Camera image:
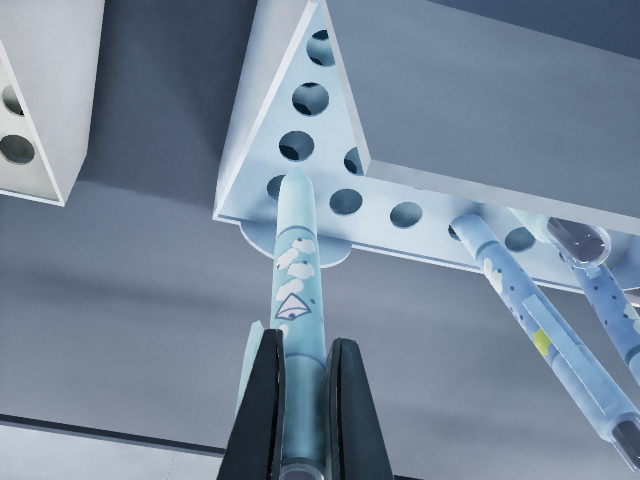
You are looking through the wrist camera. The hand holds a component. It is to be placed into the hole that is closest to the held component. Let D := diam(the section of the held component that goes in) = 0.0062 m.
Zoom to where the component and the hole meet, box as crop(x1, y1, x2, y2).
crop(250, 120, 390, 260)
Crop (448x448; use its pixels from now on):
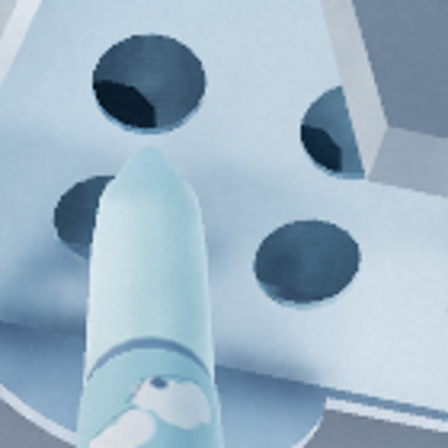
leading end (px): (148, 155)
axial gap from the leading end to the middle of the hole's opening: 11.1 mm
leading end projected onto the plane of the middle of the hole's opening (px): (149, 98)
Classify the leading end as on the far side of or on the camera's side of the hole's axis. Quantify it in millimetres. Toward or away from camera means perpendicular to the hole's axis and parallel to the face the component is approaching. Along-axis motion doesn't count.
1.7 mm to the far side
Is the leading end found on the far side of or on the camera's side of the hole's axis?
far side
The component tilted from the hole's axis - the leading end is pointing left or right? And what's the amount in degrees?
0 degrees
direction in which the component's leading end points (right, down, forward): [-0.03, -0.47, 0.88]
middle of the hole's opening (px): (149, 84)
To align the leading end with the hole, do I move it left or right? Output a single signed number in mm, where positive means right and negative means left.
0.0
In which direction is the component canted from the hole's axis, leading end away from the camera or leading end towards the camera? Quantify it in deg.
9 degrees away
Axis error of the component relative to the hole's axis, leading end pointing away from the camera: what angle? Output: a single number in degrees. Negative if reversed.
+9
